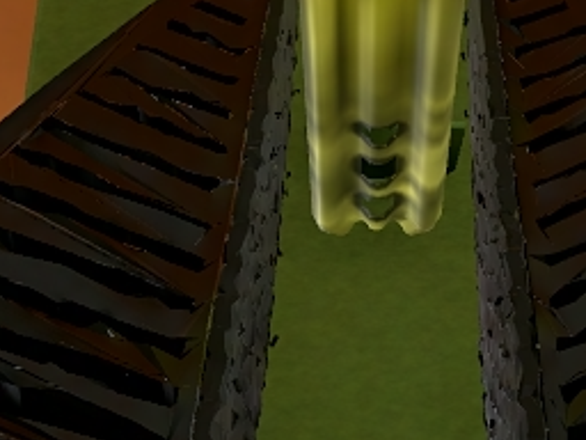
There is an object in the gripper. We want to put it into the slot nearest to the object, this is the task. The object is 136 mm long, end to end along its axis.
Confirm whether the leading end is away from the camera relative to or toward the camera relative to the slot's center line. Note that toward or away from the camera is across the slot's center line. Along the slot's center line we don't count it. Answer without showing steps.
Toward

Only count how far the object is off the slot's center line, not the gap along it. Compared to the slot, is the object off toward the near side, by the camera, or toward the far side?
Toward the near side, 12.3 mm.

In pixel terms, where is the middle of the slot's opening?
(384, 149)

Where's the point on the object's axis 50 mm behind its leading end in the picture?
(381, 48)

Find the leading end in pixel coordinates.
(376, 226)

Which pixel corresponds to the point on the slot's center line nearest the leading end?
(378, 117)

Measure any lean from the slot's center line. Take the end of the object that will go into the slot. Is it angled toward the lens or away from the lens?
Away from the lens

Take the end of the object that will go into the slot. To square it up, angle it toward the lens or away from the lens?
Toward the lens

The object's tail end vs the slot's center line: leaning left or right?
Right

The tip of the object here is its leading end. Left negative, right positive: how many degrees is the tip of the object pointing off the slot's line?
-4.0°

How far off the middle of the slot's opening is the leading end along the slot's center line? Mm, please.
8.7 mm

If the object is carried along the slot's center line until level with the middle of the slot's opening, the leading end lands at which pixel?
(383, 257)

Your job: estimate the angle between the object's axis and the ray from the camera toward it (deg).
17.2°
